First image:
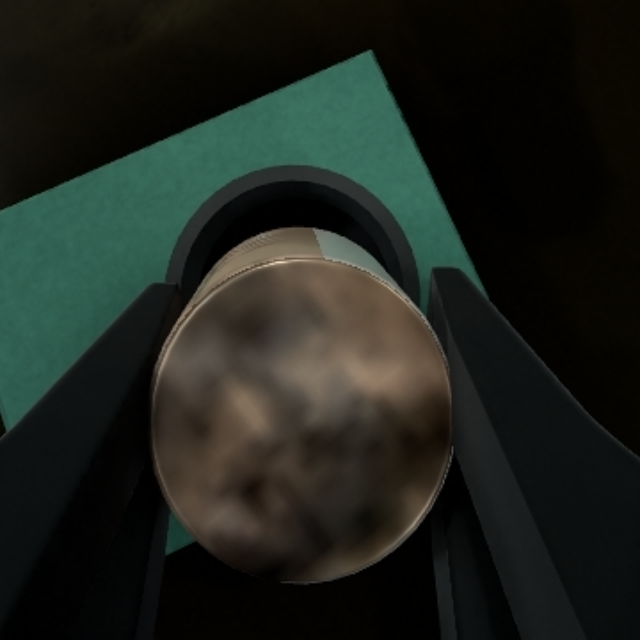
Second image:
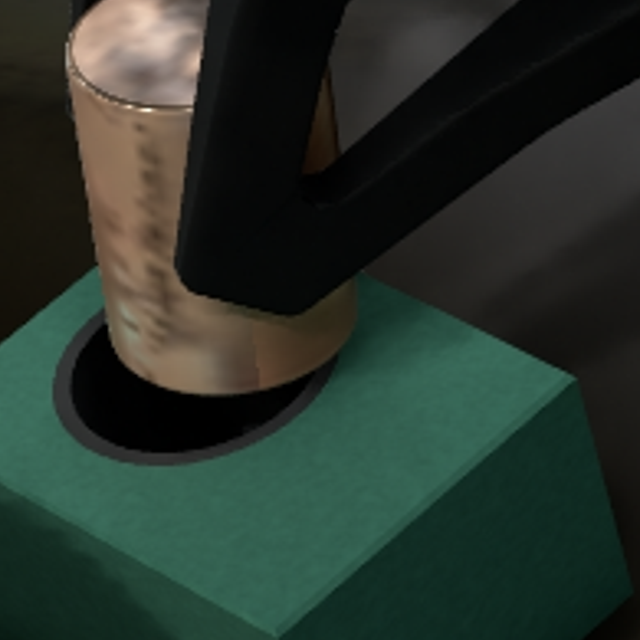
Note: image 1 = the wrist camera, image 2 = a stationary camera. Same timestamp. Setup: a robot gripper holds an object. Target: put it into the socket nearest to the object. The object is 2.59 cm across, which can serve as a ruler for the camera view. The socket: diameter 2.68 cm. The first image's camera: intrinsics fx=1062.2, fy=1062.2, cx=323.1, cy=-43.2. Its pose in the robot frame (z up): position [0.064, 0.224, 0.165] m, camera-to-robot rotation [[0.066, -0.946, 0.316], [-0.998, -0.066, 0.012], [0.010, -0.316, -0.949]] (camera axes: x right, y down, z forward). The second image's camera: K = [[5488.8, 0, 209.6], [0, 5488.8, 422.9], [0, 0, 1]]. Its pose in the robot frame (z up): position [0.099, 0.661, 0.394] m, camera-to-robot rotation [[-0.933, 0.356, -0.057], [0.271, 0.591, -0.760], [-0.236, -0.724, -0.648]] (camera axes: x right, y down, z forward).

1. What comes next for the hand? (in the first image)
Tilt the object's rear end 8° up in the image, pivoting on its leading end. Shift the object 1 mm left and 5 mm up in the image. Then guide it straight in.
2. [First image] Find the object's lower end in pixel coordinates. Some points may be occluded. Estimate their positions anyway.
[297, 341]
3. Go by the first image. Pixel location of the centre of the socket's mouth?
[292, 294]
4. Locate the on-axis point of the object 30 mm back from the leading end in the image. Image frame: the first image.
[301, 400]
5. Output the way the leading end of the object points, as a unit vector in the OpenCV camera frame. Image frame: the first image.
[-0.04, 0.18, 0.98]
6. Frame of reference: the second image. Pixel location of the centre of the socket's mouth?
[196, 362]
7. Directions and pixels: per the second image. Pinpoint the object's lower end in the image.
[234, 321]
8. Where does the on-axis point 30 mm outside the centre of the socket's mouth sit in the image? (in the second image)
[124, 143]
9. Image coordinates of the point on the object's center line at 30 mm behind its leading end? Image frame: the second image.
[200, 82]
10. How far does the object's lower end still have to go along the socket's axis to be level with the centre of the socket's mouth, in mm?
2 mm
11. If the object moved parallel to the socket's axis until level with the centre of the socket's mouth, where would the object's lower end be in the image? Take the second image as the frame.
[240, 339]
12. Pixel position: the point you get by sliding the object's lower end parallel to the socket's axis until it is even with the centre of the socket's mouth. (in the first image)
[297, 341]
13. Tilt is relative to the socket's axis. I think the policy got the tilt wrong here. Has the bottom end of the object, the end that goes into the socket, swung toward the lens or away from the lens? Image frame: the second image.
toward
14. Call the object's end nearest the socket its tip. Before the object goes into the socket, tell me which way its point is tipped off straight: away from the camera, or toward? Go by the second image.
Toward
